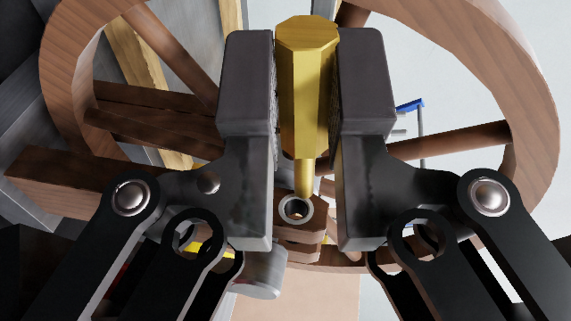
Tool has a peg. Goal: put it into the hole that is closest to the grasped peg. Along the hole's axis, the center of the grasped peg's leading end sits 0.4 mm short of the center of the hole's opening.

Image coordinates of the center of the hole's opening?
[296, 208]

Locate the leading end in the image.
[303, 192]

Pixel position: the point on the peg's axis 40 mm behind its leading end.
[306, 63]

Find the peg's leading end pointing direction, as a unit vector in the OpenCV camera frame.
[0.03, 0.62, 0.78]

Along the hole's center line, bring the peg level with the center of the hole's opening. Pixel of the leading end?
[303, 193]

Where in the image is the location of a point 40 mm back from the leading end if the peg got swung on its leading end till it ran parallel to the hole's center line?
[311, 66]

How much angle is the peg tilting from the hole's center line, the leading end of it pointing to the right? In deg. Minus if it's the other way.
1

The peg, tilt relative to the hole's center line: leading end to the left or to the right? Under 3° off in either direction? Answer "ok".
ok

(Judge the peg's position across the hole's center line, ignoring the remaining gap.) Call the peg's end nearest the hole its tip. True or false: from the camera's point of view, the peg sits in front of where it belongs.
False

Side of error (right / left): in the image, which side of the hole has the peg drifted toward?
Right

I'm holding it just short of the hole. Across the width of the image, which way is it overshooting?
To the right.

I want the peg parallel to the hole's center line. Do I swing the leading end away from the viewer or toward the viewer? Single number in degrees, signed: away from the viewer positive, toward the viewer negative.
1

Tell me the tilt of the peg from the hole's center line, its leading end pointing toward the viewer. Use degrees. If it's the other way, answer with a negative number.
1
